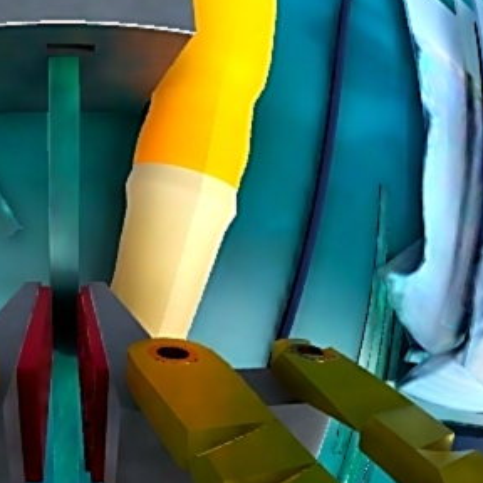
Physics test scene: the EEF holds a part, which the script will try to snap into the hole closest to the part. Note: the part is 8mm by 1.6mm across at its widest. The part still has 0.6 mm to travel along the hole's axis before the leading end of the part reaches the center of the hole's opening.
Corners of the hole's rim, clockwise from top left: (44, 44), (97, 44), (95, 55), (45, 55)
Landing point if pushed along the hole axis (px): (63, 55)

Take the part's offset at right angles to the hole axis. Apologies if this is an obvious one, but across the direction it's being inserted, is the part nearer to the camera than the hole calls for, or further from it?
further

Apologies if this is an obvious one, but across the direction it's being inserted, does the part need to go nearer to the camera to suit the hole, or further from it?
nearer
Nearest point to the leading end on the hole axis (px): (70, 51)
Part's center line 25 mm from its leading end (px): (63, 141)
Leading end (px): (63, 56)
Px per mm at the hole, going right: 3.9
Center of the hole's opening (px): (70, 49)

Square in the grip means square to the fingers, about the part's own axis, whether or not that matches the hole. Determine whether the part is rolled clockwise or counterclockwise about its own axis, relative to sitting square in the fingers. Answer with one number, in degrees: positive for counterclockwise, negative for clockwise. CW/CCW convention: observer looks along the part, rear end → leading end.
+1

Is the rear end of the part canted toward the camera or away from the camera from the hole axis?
Away

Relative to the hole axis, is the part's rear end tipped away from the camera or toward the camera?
Away
